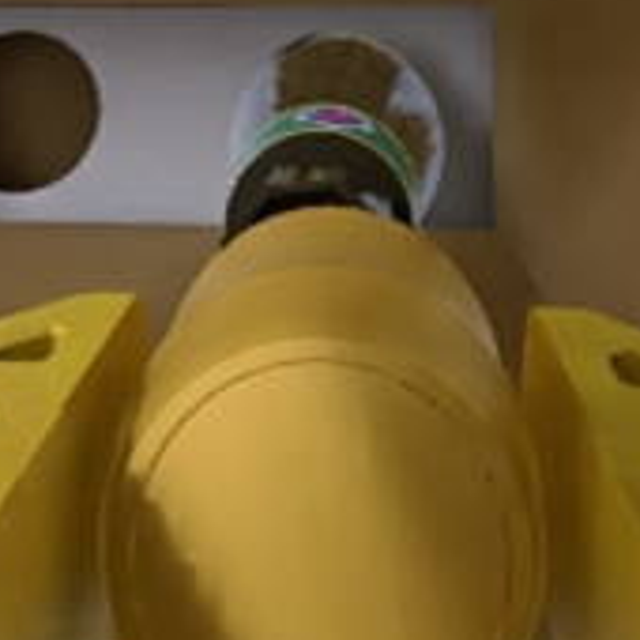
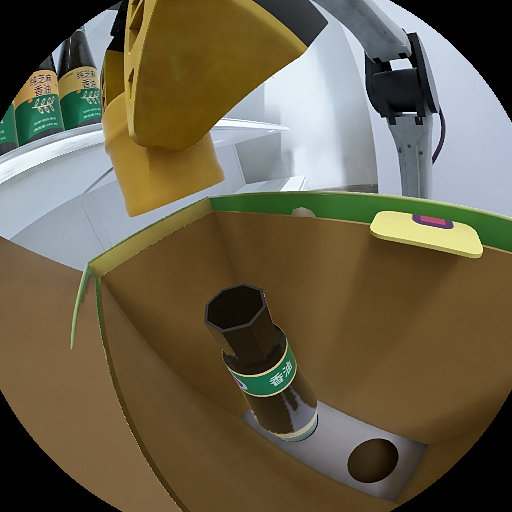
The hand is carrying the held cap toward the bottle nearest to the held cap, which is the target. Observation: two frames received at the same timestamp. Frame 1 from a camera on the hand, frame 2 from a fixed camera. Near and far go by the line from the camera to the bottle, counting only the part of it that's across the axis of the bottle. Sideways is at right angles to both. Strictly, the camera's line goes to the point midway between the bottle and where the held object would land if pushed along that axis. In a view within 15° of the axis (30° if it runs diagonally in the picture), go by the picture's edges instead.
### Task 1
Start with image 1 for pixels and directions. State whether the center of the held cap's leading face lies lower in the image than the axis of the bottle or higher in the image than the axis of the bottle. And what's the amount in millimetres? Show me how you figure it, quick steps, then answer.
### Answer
Leading end at [331, 374], bottle at [309, 271]
Gap along the axis ≈ 48.0 mm
Pushed straight on, it lands at [342, 259]
Its miss has a component of 11.8 px up in the image
Scale that way ≈ 6.93 px/mm
Offset = 11.8 / 6.93 = 1.7 mm
Answer: 1.7 mm higher
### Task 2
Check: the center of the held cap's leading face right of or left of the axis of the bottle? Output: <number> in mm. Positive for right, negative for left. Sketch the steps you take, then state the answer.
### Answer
Leading end at [331, 374], bottle at [309, 271]
Gap along the axis ≈ 48.0 mm
Pushed straight on, it lands at [342, 259]
Its miss has a component of 32.7 px right
Scale that way ≈ 6.64 px/mm
Offset = 32.7 / 6.64 = 4.9 mm
Answer: +4.9
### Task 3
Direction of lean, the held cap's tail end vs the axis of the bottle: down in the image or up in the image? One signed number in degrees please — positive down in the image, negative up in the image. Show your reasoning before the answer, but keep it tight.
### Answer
Leading end at [331, 374]
30 mm back along its center line: [321, 530]
If it were straight, that would be at [317, 520]
The difference has a component of 9.8 px down in the image
At about 14.7 px/mm, that's 9.8 / 14.7 = 0.7 mm
Its tail end leans asin(0.7 / 30) = 1° that way, so its leading end points up in the image
Answer: +1
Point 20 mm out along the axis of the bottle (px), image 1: [301, 310]
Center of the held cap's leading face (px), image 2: [176, 195]
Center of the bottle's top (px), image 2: [233, 305]
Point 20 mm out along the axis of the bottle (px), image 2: [216, 266]
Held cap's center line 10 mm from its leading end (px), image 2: [166, 166]
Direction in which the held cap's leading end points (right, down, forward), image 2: [0.24, 0.85, 0.48]
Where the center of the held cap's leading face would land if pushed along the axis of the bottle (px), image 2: [223, 303]
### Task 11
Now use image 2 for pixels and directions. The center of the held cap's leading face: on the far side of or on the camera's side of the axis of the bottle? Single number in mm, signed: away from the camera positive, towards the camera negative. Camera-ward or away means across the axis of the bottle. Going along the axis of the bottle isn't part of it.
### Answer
+3.8
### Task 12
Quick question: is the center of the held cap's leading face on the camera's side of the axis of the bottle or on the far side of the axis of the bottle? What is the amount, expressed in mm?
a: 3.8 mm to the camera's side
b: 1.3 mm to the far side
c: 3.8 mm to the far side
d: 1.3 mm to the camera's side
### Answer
c
